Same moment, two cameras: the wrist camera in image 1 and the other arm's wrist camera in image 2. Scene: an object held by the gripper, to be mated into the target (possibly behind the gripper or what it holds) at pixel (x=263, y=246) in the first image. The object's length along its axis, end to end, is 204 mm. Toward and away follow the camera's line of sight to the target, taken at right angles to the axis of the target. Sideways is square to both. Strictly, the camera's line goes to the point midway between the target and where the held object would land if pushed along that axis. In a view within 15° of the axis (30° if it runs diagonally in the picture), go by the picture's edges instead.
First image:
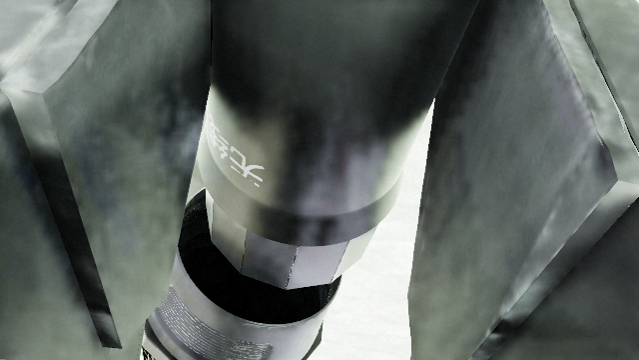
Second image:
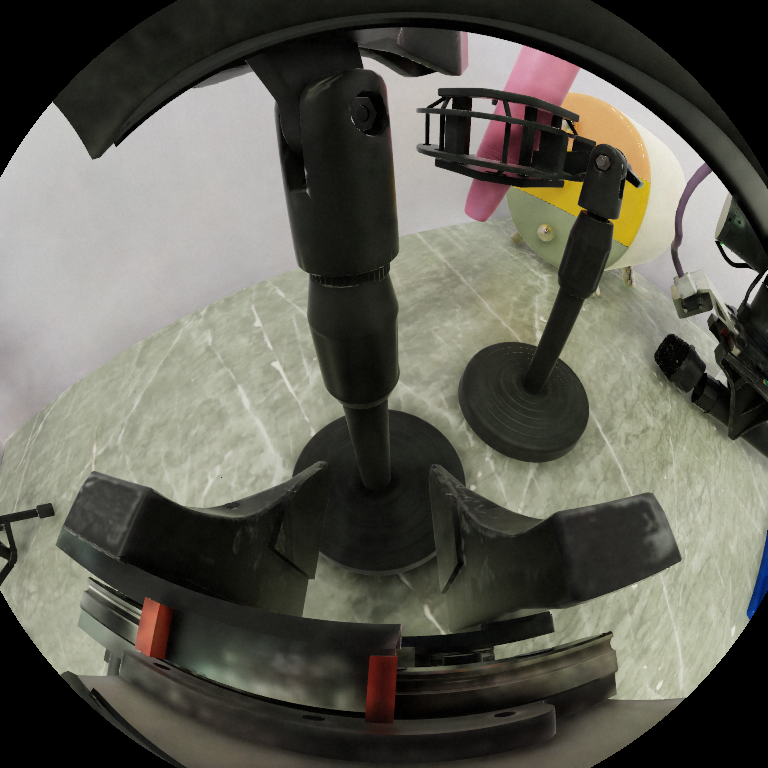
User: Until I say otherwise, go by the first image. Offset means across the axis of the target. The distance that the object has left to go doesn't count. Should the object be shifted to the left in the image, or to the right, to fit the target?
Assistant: It should be shifted to the left.

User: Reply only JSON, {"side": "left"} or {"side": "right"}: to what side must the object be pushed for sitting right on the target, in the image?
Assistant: {"side": "left"}

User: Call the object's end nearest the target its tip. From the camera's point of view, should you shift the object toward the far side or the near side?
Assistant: The near side

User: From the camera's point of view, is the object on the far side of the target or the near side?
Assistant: The far side

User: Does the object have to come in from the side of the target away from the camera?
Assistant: Yes

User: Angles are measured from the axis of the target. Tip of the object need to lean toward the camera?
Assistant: Yes

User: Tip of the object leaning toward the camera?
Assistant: No

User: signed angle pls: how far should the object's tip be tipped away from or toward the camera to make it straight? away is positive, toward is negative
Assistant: -11°

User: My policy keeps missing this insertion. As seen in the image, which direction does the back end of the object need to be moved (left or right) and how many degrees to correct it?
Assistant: Right, 10 degrees

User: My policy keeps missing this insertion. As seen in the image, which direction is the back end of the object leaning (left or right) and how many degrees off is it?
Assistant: Left, 10 degrees
